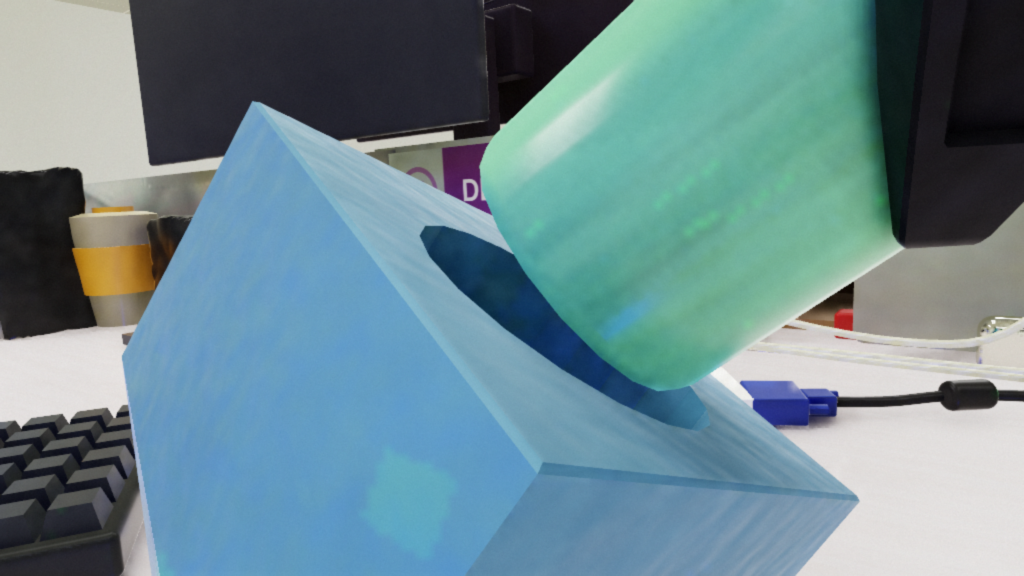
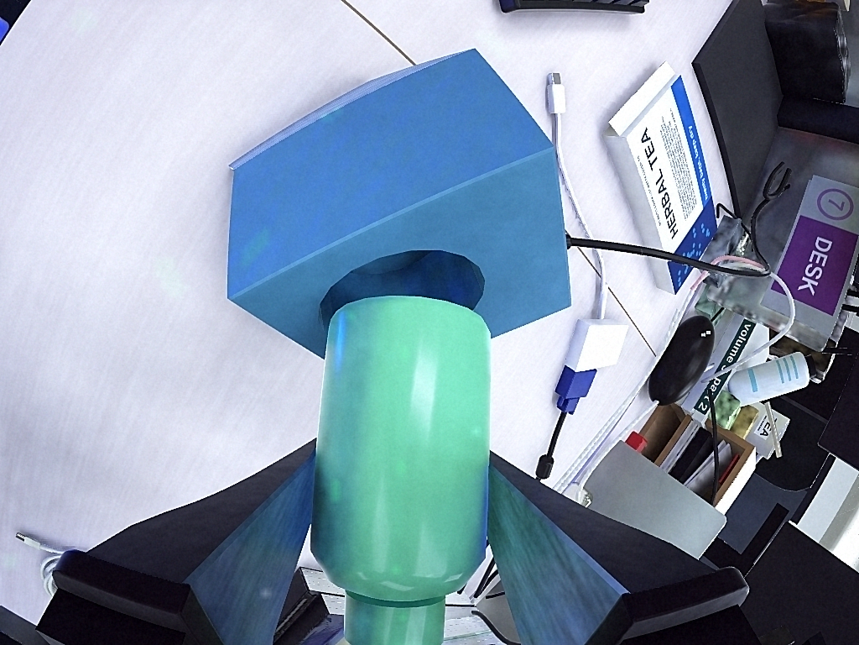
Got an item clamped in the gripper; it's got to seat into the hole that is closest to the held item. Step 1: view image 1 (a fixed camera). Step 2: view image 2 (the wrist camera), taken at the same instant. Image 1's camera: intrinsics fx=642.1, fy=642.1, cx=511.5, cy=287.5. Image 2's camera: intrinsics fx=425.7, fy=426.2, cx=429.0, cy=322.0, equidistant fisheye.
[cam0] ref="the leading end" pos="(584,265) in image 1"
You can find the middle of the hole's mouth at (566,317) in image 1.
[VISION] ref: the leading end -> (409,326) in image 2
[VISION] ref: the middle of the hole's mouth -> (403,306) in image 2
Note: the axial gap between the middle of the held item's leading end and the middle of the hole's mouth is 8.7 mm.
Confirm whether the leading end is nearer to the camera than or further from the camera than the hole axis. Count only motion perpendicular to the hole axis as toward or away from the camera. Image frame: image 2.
nearer

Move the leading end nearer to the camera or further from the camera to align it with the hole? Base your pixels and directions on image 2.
further

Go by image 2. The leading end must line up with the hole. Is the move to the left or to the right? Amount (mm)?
left, 0.4 mm

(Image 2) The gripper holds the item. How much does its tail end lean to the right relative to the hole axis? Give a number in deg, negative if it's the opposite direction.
-18

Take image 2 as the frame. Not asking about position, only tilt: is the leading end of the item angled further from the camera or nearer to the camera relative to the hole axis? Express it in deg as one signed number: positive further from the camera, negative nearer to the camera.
-8
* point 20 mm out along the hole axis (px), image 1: (639,211)
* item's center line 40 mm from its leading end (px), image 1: (816,81)
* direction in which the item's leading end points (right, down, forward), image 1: [-0.71, 0.59, 0.38]
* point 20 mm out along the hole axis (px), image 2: (418,363)
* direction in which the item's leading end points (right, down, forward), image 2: [0.04, -0.94, 0.34]
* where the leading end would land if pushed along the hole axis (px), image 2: (403,302)
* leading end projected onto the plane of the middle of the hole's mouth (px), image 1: (553,310)
